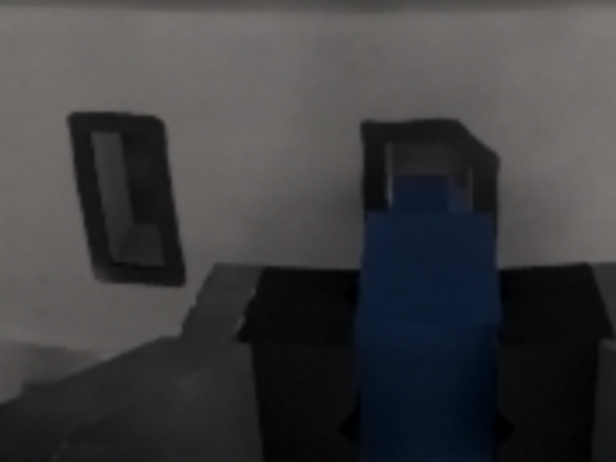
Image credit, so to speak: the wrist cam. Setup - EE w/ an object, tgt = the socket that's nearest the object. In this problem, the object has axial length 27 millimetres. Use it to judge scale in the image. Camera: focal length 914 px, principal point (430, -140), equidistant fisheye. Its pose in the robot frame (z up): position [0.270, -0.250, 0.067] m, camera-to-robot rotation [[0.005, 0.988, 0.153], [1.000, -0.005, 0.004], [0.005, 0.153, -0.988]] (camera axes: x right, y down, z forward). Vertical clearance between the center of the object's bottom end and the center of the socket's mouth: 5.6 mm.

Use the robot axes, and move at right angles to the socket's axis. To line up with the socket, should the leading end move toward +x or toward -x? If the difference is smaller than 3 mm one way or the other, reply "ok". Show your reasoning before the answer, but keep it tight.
Move to the right ≈ 0.2 mm, along [0.00, 1.00, 0.00]
Move away from the viewer ≈ -0.1 mm, along [1.00, 0.00, 0.00]
x: 0.2 × 0.0 + -0.1 × 1.0 = -0.1 mm
Answer: ok
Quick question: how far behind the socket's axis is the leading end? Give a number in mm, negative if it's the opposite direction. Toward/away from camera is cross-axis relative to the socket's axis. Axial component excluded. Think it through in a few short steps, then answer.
Leading end at (428, 236), socket at (430, 211)
Gap along the axis ≈ 5.6 mm
Pushed straight in, it lands at (428, 211)
Its miss has a component of 0.6 px away from the viewer
Scale that way ≈ 7.17 px/mm
Offset = 0.6 / 7.17 = 0.1 mm
Answer: 0.1
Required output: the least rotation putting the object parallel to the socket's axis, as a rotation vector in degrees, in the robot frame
[0, -4, 0]
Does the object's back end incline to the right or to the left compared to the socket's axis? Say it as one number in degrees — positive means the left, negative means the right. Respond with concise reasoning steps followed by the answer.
Leading end at (428, 236)
20 mm back along its center line: (428, 358)
If it were straight, that would be at (429, 347)
The difference has a component of 0.9 px to the left
At about 10.79 px/mm, that's 0.9 / 10.79 = 0.1 mm
Its back end leans asin(0.1 / 20) = 0° that way
Answer: 0
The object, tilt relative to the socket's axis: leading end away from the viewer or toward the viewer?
Toward
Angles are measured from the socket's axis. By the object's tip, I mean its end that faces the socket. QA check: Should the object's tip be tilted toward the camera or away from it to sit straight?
The tip should be tilted 4° away from the camera.
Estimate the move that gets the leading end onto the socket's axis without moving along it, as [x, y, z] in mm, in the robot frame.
[-0.1, 0.2, 0.0]
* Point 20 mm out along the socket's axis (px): (431, 312)
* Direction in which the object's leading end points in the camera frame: [0.00, -0.22, 0.98]
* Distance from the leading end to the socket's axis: 0.2 mm
